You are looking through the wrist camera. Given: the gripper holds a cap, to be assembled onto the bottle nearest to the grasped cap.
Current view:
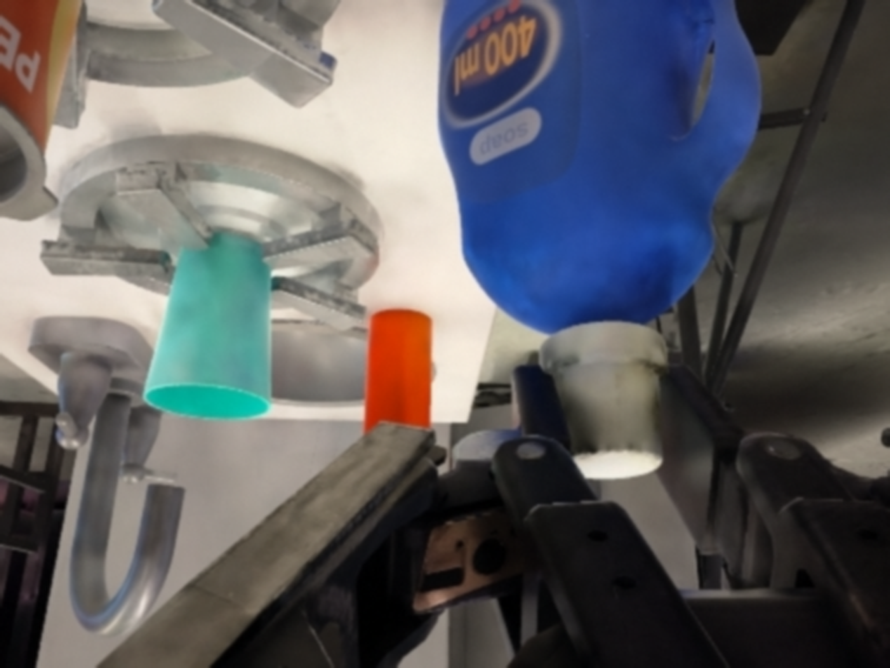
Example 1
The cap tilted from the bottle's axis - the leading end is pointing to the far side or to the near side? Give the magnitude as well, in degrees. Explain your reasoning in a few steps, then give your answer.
If it were straight, the cap would be seen about 70° from end-on
It's seen about 66° from end-on
Its back end leans 70 - 66 = 4° to the near side, so its leading end points to the far side
So: Far side, 4°
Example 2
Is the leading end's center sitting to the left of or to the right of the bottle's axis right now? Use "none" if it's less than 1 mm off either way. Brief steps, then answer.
Leading end at (601, 348), bottle at (598, 331)
Gap along the axis ≈ 4.5 mm
Pushed straight on, it lands at (600, 327)
Its miss has a component of 1.9 px right
Scale that way ≈ 4.9 px/mm
Offset = 1.9 / 4.9 = 0.4 mm
So: none
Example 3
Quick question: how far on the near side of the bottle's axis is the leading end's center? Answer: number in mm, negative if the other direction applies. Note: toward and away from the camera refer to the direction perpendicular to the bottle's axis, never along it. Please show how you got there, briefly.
Leading end at (601, 348), bottle at (598, 331)
Gap along the axis ≈ 4.5 mm
Pushed straight on, it lands at (600, 327)
Its miss has a component of 3.3 px to the near side
Scale that way ≈ 1.78 px/mm
Offset = 3.3 / 1.78 = 1.9 mm
So: +1.9
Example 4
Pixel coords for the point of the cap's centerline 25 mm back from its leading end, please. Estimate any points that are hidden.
(611, 467)
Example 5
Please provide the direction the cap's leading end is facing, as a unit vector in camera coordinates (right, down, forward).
[0.01, -0.90, 0.43]
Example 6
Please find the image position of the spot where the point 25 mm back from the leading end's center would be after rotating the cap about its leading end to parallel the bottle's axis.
(609, 469)
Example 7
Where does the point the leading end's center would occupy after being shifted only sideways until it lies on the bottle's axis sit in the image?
(599, 351)
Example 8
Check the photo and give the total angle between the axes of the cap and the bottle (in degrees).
4°
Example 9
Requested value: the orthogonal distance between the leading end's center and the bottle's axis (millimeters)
1.9 mm
